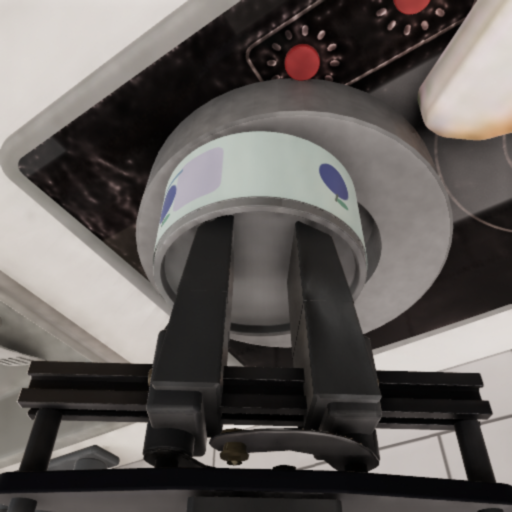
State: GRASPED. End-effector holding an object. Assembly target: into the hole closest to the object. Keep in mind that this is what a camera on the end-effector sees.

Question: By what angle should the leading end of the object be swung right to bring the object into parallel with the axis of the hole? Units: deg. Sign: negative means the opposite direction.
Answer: 0
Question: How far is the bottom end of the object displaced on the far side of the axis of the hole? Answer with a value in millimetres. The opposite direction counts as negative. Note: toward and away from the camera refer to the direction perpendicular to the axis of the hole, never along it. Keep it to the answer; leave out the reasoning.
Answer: -26
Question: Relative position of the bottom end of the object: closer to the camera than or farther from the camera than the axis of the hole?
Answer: closer
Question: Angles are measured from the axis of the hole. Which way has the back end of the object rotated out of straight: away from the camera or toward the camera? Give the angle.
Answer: Away from the camera, 7°
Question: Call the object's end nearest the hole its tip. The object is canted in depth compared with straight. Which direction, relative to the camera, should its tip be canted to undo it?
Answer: Away from the camera
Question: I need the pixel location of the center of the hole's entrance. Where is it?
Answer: [291, 255]
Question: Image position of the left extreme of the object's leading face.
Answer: [166, 213]
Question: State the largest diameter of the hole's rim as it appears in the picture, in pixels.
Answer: 178 px
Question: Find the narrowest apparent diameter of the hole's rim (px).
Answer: 130 px
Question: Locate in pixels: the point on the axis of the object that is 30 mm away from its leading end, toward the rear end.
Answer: [259, 281]
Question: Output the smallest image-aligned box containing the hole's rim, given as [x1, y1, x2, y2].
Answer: [204, 182, 381, 312]
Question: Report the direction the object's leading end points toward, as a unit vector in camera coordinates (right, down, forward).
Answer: [0.01, -0.76, 0.64]
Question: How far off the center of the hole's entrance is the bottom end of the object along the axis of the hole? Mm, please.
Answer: 5 mm
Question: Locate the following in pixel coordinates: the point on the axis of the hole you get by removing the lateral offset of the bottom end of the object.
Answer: [292, 265]
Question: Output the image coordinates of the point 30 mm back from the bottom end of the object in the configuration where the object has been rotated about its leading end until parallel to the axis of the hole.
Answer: [258, 274]
